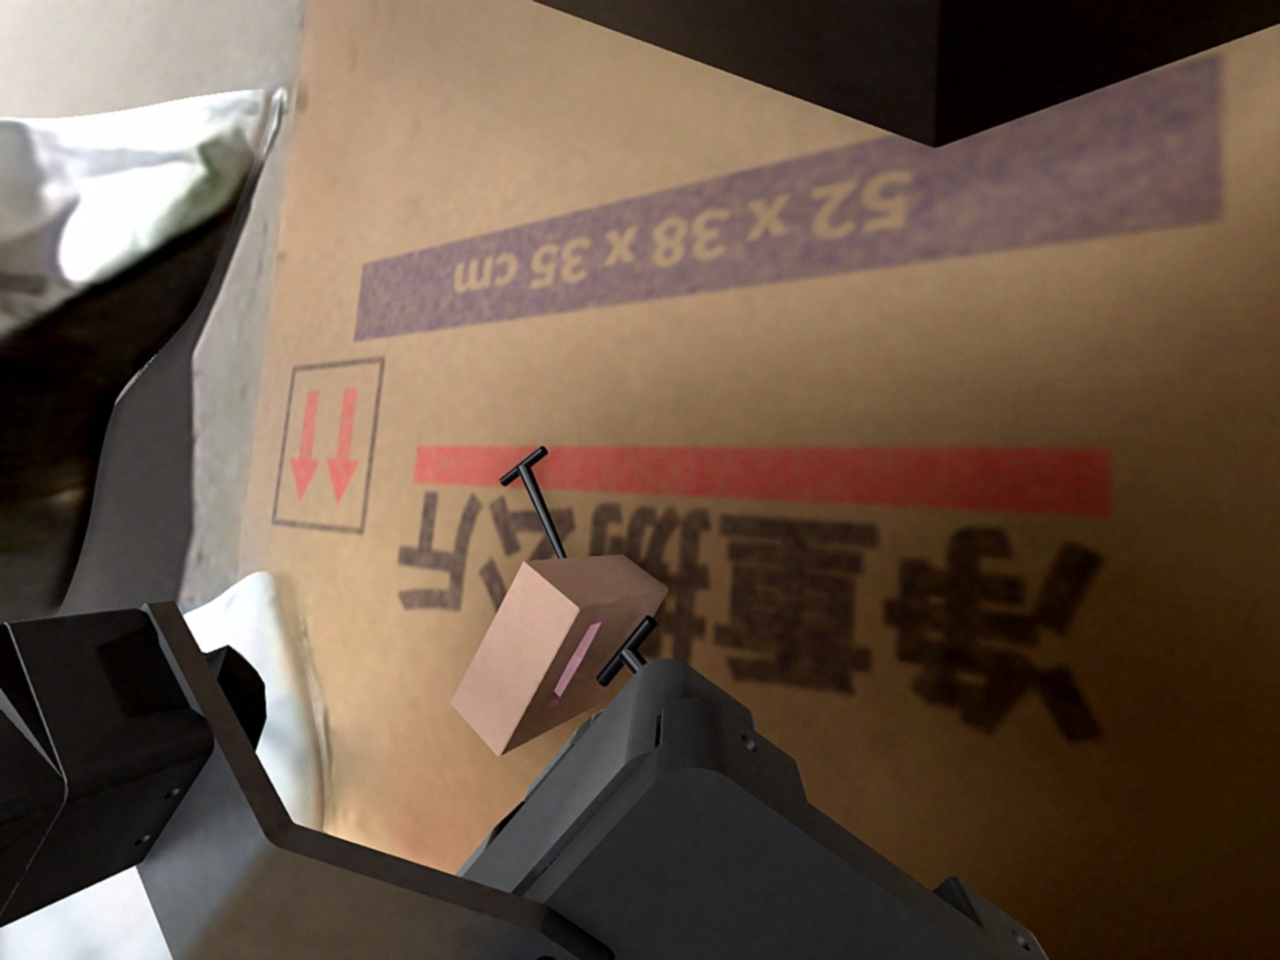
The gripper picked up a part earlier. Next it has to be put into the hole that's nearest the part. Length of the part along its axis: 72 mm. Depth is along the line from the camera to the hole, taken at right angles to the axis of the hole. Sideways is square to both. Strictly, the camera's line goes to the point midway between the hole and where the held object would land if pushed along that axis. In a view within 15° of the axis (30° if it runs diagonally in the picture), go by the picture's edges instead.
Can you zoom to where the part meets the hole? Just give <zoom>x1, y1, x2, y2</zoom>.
<zoom>460, 540, 710, 790</zoom>
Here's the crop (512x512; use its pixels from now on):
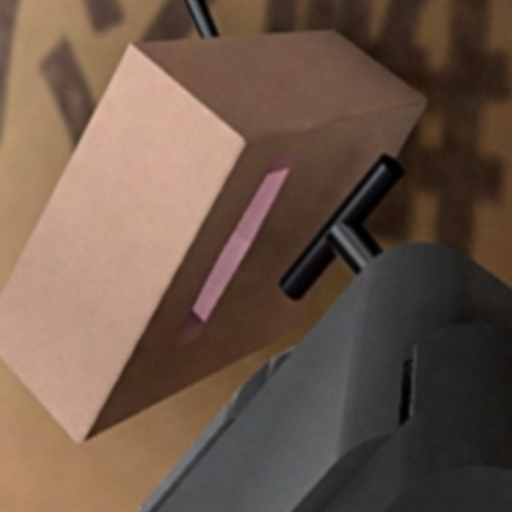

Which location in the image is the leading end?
[331, 216]

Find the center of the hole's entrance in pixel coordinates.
[235, 250]

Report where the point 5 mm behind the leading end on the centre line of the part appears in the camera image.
[351, 240]

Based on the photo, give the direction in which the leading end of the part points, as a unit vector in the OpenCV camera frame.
[-0.63, -0.61, 0.48]

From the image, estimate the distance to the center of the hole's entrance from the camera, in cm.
18.5 cm

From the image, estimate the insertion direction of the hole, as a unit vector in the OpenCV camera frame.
[-0.75, -0.49, 0.44]

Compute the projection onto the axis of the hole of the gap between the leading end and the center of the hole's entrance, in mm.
8

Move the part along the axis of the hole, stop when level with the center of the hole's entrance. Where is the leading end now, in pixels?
[296, 186]

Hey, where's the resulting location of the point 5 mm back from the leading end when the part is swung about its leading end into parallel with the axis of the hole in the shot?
[354, 236]

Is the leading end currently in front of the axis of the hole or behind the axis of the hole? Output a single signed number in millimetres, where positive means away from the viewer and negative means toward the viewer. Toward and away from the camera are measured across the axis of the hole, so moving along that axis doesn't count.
+3

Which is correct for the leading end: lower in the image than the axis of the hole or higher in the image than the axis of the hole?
higher

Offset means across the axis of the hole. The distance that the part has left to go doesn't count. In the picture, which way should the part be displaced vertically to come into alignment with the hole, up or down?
Down
